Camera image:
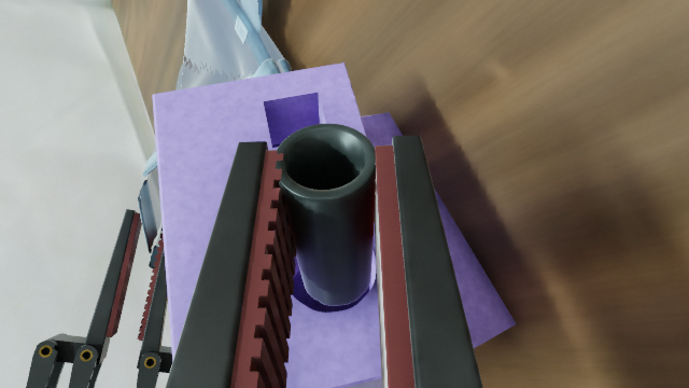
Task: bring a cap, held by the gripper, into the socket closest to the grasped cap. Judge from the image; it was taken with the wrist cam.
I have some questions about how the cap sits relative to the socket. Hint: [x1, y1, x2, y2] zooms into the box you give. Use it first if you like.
[170, 58, 500, 388]
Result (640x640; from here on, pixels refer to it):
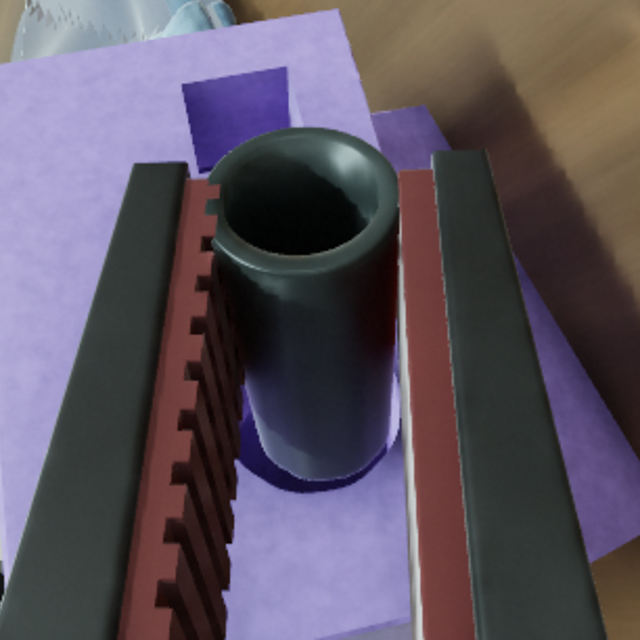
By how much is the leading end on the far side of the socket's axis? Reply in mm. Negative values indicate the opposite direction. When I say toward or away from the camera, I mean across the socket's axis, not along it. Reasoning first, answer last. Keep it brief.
Leading end at (324, 422), socket at (310, 403)
Gap along the axis ≈ 8.4 mm
Pushed straight in, it lands at (323, 444)
Its miss has a component of 41.2 px toward the camera
Scale that way ≈ 7.92 px/mm
Offset = 41.2 / 7.92 = 5.2 mm
Final answer: -5.2
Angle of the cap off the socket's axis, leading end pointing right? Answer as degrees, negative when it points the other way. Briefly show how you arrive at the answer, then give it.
Leading end at (324, 422)
30 mm back along its center line: (306, 253)
If it were straight, that would be at (327, 312)
The difference has a component of 21.6 px left
At about 11.46 px/mm, that's 21.6 / 11.46 = 1.9 mm
Its rear end leans asin(1.9 / 30) = 4° that way, so its leading end points right
Final answer: +4
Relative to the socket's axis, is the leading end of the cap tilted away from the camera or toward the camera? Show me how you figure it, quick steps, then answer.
Leading end at (324, 422)
30 mm back along its center line: (306, 253)
If it were straight, that would be at (327, 312)
The difference has a component of 62.6 px away from the camera
At about 10.28 px/mm, that's 62.6 / 10.28 = 6.1 mm
Its rear end leans asin(6.1 / 30) = 12° that way, so its leading end points toward the camera
Final answer: toward
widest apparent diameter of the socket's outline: 181 px
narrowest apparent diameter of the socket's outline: 172 px
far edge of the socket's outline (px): (311, 320)
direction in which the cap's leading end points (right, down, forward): [0.04, 0.63, 0.78]
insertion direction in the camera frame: [-0.02, 0.46, 0.89]
